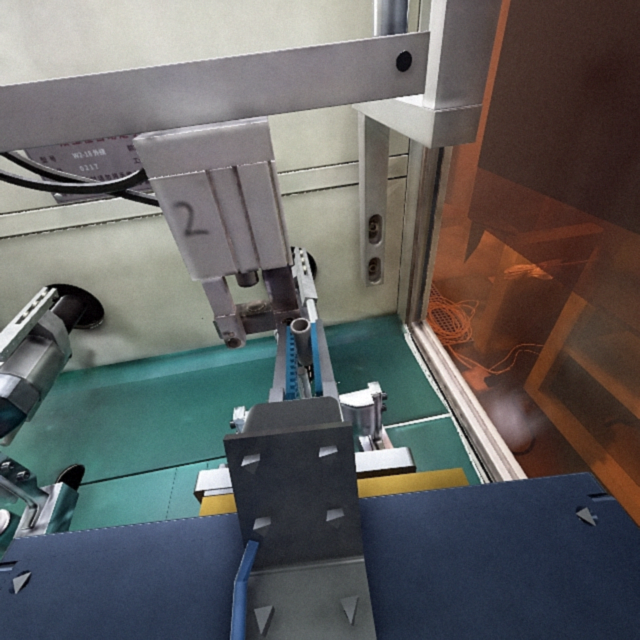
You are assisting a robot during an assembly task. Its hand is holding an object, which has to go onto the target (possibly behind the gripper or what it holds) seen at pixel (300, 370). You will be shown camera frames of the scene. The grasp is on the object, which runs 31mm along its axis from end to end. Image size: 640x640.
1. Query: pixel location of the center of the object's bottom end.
[306, 359]

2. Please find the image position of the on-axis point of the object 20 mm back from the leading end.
[302, 337]

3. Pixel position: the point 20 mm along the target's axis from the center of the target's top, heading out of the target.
[295, 347]

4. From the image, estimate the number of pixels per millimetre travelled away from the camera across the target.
1.3

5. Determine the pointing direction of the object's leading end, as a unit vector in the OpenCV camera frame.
[0.07, 0.68, 0.73]

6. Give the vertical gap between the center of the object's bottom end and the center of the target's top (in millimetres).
6.9

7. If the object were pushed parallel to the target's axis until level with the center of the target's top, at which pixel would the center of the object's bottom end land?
[307, 367]

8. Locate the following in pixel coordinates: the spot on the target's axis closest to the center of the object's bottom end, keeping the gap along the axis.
[299, 362]

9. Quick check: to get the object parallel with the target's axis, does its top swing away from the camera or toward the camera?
away

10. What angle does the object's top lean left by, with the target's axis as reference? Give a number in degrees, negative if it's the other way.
-0.2

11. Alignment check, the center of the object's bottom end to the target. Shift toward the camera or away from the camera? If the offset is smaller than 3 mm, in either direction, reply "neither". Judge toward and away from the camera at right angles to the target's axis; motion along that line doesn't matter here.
neither

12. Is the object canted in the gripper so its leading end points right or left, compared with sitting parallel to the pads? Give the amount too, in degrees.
0.4 deg right
